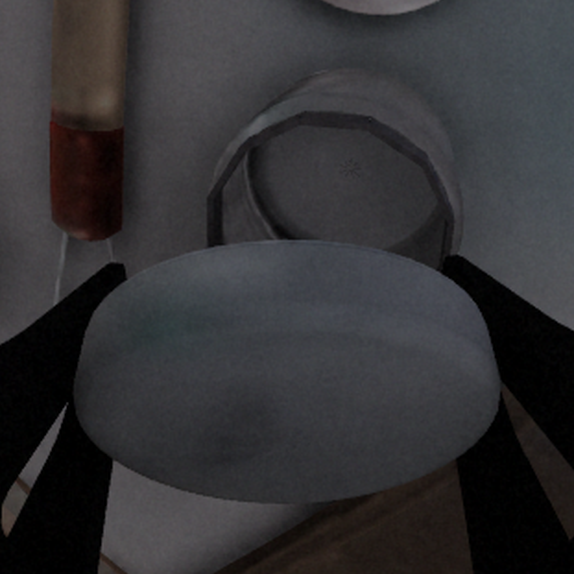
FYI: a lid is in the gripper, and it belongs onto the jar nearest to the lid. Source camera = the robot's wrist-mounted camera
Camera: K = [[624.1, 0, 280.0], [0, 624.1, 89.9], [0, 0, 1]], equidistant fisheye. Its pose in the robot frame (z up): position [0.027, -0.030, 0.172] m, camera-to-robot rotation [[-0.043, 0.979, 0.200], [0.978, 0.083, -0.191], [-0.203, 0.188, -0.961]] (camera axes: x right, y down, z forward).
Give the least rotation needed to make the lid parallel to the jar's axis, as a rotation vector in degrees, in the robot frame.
[12, -21, 0]

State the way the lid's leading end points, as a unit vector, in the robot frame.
[-0.36, -0.21, -0.91]

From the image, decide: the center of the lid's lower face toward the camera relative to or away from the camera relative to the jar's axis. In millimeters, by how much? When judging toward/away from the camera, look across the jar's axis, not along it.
2 mm away

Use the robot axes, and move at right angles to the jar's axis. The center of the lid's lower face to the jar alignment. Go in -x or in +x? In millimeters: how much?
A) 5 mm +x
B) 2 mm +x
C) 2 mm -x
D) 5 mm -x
C

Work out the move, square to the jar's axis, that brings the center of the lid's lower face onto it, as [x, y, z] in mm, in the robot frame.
[-2.4, -0.4, 0.0]

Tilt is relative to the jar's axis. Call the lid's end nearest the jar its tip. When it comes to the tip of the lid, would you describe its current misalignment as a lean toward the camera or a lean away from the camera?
Toward

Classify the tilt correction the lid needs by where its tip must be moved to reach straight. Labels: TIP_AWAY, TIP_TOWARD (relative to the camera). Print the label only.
TIP_AWAY

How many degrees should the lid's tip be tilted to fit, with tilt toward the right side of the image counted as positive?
16.3°
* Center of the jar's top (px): [326, 241]
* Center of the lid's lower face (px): [286, 375]
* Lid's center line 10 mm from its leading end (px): [287, 433]
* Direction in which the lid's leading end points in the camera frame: [-0.01, -0.54, 0.84]
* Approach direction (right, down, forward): [0.20, -0.19, 0.96]

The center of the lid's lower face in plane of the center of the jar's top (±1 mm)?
No
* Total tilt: 24.5°
